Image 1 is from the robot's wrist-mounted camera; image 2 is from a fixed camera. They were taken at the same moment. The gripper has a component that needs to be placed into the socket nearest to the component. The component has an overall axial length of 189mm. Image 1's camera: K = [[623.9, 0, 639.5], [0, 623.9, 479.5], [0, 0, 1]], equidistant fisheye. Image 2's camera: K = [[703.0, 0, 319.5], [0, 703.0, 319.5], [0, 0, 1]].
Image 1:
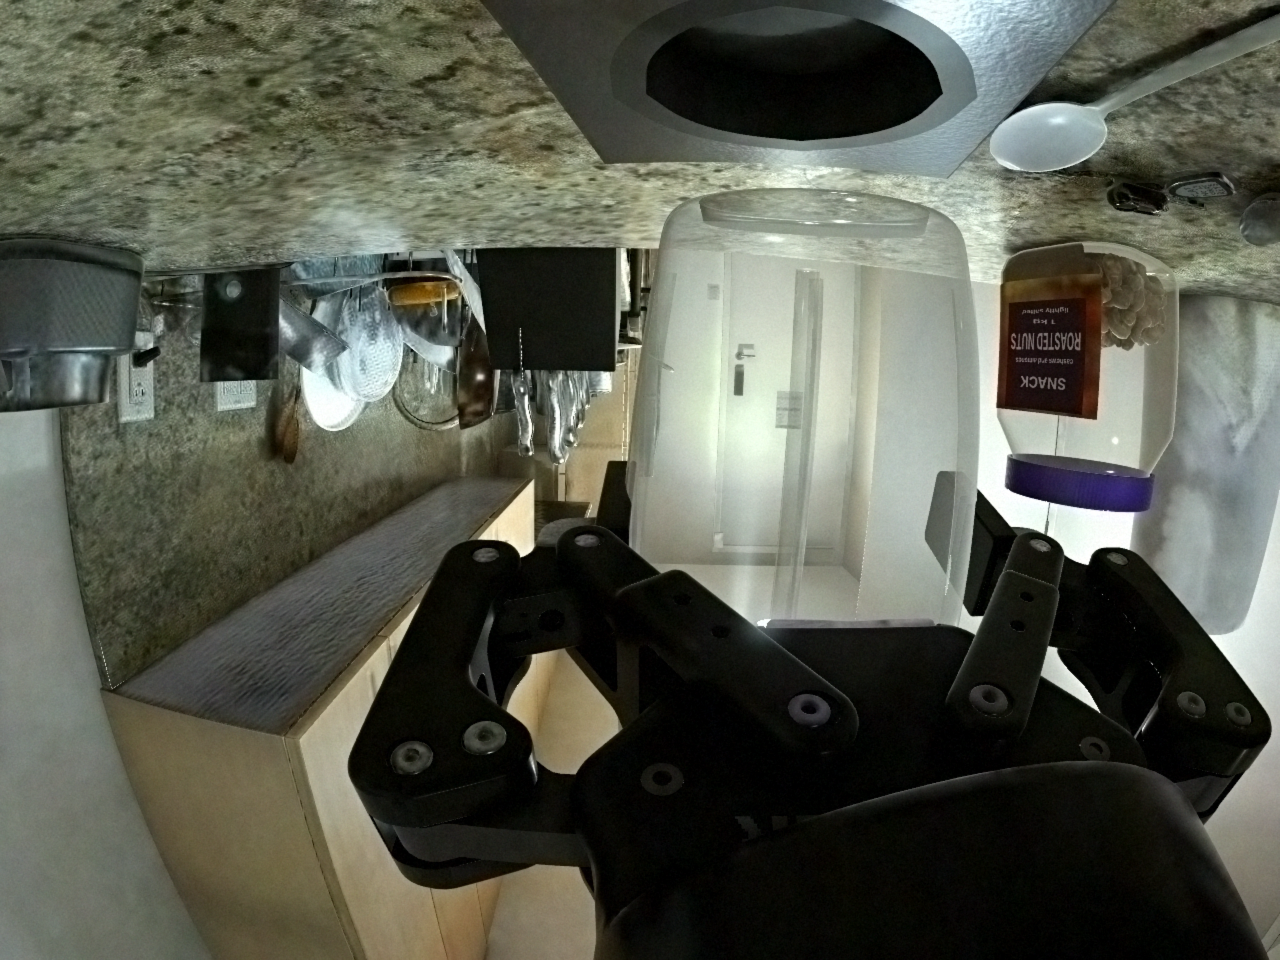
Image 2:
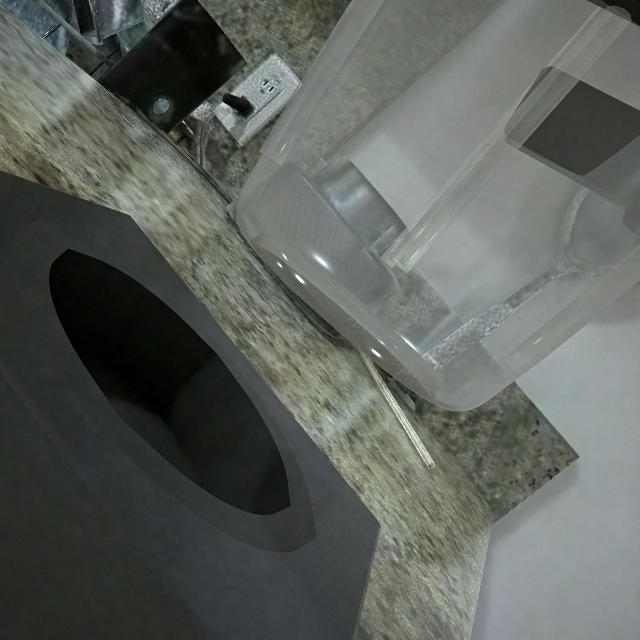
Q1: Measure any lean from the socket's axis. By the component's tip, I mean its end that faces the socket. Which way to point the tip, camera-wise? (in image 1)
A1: Away from the camera.
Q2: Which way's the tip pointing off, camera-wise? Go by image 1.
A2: Toward the camera.
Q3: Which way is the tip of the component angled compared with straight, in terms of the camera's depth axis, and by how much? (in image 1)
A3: Toward the camera, 8°
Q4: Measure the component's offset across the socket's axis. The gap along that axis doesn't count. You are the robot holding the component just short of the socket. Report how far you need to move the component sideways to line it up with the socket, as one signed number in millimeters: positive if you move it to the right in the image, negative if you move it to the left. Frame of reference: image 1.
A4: -4.8 mm
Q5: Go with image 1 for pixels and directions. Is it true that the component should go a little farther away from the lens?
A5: Yes
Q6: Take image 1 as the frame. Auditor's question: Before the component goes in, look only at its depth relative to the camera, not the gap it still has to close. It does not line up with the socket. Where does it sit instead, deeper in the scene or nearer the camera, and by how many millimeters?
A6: Nearer the camera, 13.7 mm
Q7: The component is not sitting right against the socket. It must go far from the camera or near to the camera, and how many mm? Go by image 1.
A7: Far from the camera, by 13.7 mm.
